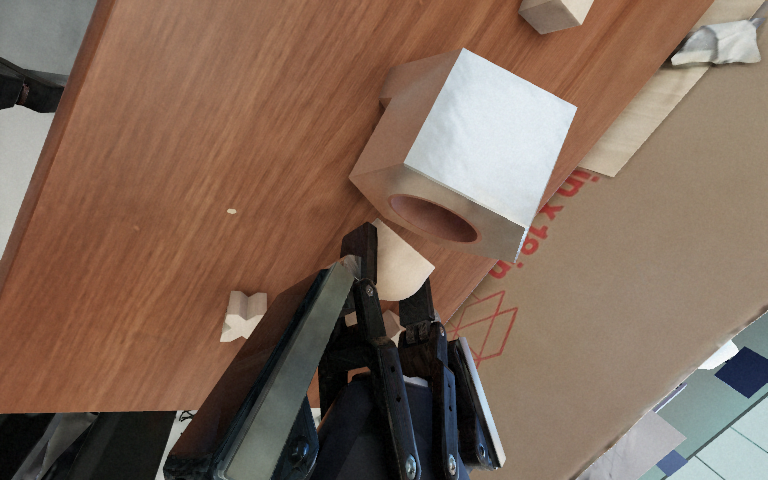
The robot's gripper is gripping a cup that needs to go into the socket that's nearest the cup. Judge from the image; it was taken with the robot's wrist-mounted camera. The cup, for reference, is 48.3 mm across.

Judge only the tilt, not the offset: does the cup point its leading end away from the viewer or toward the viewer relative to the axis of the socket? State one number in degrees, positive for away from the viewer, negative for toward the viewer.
-10
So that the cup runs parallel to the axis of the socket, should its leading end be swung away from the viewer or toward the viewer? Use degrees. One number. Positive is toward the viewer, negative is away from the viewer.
-10
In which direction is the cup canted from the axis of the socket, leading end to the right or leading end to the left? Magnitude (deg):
right, 15°
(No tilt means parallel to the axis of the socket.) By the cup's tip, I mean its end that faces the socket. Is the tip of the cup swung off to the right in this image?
Yes.
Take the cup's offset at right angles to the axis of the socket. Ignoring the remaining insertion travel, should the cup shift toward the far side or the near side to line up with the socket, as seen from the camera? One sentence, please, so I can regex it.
It should shift toward the near side.
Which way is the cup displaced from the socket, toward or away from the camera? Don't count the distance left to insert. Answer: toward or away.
away
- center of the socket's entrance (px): (431, 221)
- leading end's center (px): (406, 242)
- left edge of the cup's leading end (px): (377, 217)
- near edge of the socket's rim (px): (440, 206)
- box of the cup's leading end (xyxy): [377, 217, 435, 267]
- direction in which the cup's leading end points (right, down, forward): [0.65, -0.76, -0.05]
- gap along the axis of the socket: 13.1 mm
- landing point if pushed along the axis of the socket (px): (415, 223)
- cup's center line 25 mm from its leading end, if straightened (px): (388, 279)
